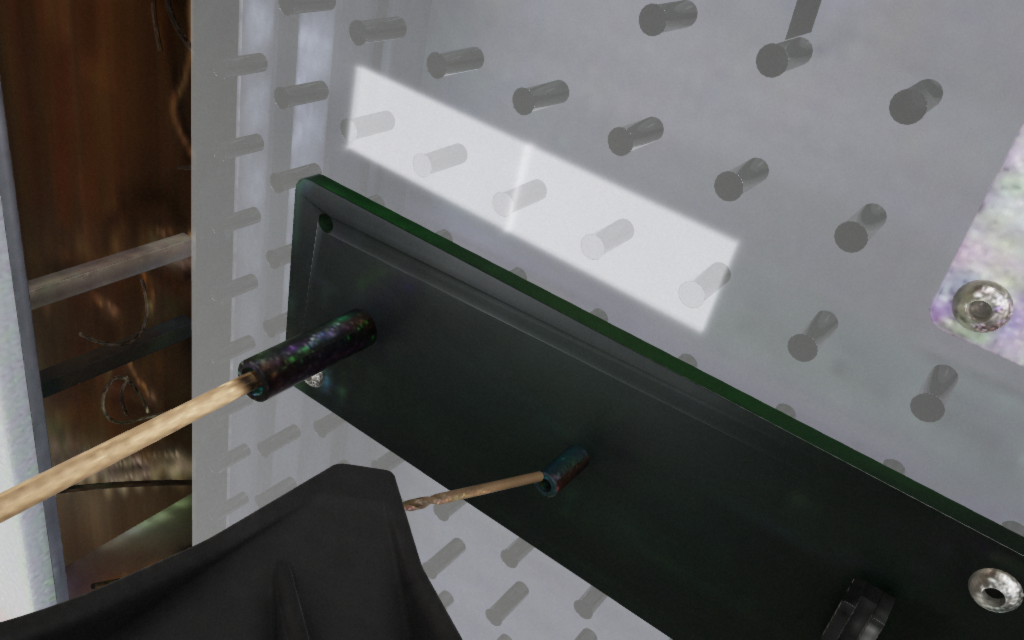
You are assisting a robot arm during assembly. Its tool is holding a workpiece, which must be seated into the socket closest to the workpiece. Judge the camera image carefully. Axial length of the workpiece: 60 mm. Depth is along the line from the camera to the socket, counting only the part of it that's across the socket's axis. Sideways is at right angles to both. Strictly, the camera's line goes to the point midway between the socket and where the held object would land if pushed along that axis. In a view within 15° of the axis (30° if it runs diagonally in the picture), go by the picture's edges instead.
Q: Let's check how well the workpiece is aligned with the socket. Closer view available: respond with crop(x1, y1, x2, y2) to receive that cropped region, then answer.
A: crop(440, 400, 600, 560)
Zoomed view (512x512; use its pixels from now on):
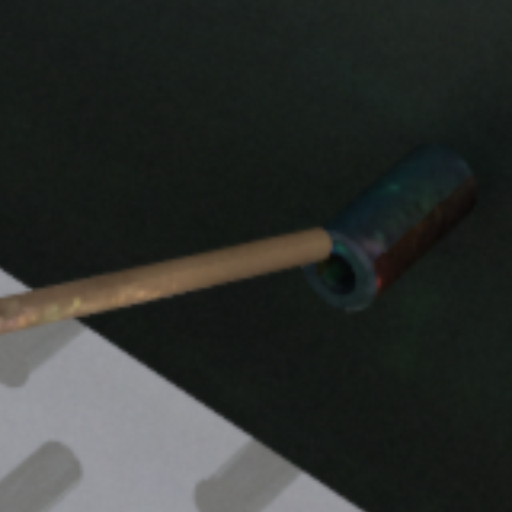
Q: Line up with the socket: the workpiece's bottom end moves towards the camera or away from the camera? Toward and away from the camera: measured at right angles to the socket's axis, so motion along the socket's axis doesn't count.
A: Away
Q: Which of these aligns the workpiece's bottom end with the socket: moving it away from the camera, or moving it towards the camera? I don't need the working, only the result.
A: Away
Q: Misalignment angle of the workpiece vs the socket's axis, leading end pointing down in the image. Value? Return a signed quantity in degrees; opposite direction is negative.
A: +19
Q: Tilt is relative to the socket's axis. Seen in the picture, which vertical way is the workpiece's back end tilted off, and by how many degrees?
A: Up, 19°
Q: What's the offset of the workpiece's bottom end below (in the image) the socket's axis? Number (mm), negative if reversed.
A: -2
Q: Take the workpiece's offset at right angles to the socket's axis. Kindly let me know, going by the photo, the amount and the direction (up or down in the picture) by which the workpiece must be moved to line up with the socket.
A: Down, 2 mm
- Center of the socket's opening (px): [336, 273]
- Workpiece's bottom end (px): [322, 243]
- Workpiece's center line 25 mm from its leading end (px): [50, 305]
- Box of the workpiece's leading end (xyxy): [310, 227, 333, 259]
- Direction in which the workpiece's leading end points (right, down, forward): [0.72, -0.04, 0.69]
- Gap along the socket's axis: 2 mm
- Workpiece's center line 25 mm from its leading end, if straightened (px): [108, 427]
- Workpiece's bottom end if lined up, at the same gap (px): [322, 285]
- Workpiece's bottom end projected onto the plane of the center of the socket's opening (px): [335, 231]
